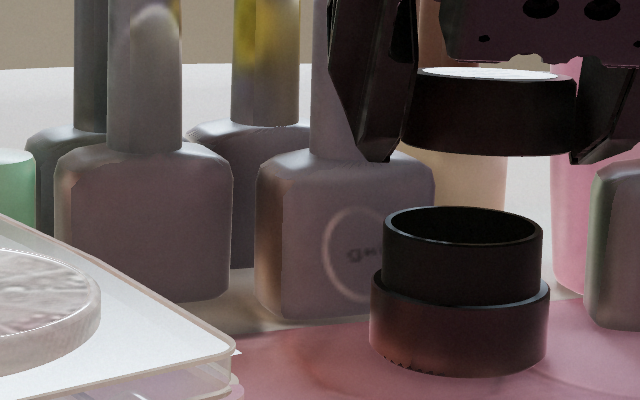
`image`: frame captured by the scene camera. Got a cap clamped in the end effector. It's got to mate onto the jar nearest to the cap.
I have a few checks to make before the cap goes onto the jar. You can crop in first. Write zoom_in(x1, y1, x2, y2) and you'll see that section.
zoom_in(300, 0, 640, 340)
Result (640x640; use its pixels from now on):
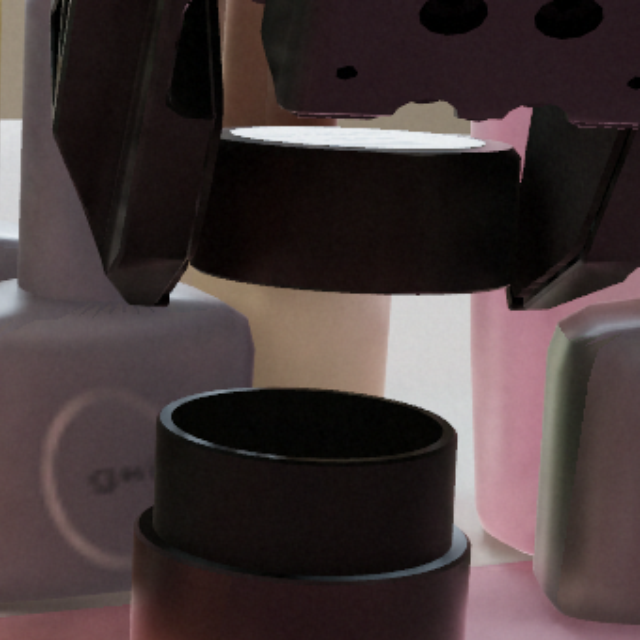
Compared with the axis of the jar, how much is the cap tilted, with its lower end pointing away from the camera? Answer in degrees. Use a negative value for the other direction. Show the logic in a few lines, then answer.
Lower end at [351, 274]
10 mm back along its center line: [356, 186]
If it were straight, that would be at [357, 188]
The difference has a component of 1.4 px further from the camera
At about 1.59 px/mm, that's 1.4 / 1.59 = 0.9 mm
Its upper end leans asin(0.9 / 10) = 5° that way, so its lower end points nearer to the camera
=> -5
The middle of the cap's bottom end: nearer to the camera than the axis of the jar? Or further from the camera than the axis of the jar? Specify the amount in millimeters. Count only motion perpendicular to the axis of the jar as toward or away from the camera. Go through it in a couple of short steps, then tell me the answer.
Lower end at [351, 274], jar at [306, 422]
Gap along the axis ≈ 12.3 mm
Pushed straight on, it lands at [345, 379]
Its miss has a component of 45.1 px further from the camera
Scale that way ≈ 2.2 px/mm
Offset = 45.1 / 2.2 = 20.5 mm
=> Further, 20.5 mm
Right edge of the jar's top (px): [459, 431]
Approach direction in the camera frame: [-0.04, 0.97, 0.24]
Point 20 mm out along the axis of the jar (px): [317, 241]
